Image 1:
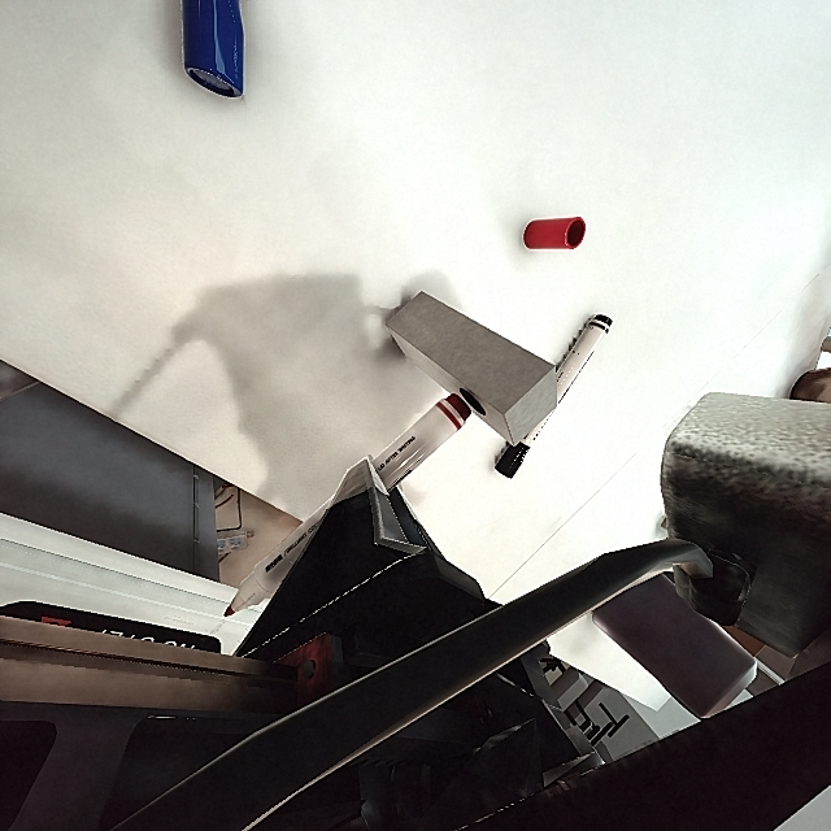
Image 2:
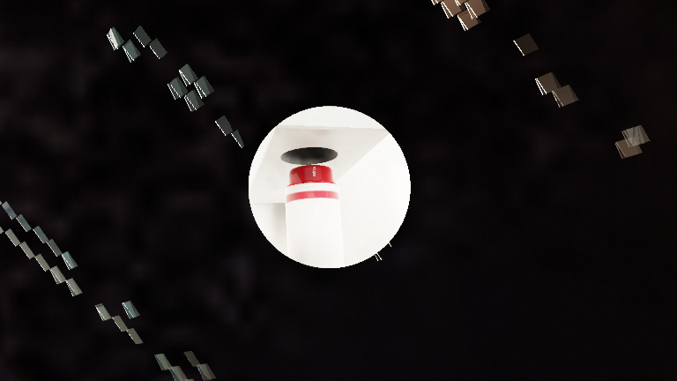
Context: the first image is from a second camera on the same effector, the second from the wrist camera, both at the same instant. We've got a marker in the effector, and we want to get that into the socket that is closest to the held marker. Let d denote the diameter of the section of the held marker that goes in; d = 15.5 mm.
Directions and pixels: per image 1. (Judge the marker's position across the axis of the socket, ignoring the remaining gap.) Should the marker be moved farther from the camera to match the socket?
No
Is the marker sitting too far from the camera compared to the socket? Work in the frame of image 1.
Yes
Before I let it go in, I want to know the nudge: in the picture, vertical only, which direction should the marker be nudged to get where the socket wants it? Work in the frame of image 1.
Down
